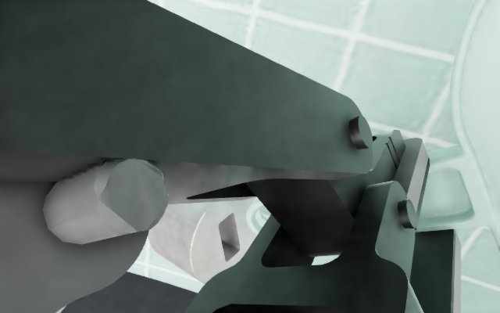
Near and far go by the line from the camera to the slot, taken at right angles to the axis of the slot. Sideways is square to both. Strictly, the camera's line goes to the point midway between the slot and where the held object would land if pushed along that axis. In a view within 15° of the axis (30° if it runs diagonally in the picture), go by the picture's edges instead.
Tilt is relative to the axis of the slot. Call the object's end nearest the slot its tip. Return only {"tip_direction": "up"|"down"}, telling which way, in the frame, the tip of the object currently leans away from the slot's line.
{"tip_direction": "down"}
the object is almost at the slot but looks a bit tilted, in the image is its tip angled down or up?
its tip is angled down.
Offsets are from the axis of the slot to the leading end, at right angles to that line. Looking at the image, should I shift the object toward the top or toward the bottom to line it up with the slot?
Shift it toward the bottom of the image.
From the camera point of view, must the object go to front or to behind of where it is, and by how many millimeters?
To behind, 7.0 mm
